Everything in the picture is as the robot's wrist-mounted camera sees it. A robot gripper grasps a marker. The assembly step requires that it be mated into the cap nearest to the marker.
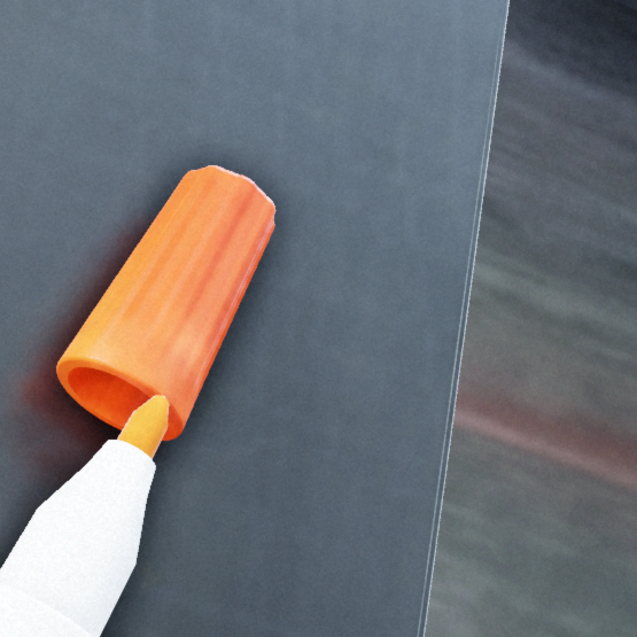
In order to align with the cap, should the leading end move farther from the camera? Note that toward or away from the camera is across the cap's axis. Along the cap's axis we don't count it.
Yes
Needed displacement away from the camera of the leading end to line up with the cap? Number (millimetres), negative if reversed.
+7.4
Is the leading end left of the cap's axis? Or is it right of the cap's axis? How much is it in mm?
3.7 mm right
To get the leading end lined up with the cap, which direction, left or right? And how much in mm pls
3.7 mm left
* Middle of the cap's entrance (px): (117, 401)
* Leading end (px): (163, 395)
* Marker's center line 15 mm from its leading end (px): (91, 527)
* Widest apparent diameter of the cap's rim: 112 px
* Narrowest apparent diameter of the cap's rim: 42 px
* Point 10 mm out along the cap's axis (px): (70, 484)
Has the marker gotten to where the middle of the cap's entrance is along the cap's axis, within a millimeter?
Yes
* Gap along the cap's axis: 0.1 mm
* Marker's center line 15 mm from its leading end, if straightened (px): (91, 528)
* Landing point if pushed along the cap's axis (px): (164, 394)
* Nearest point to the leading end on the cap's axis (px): (116, 402)
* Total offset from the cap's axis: 8.3 mm
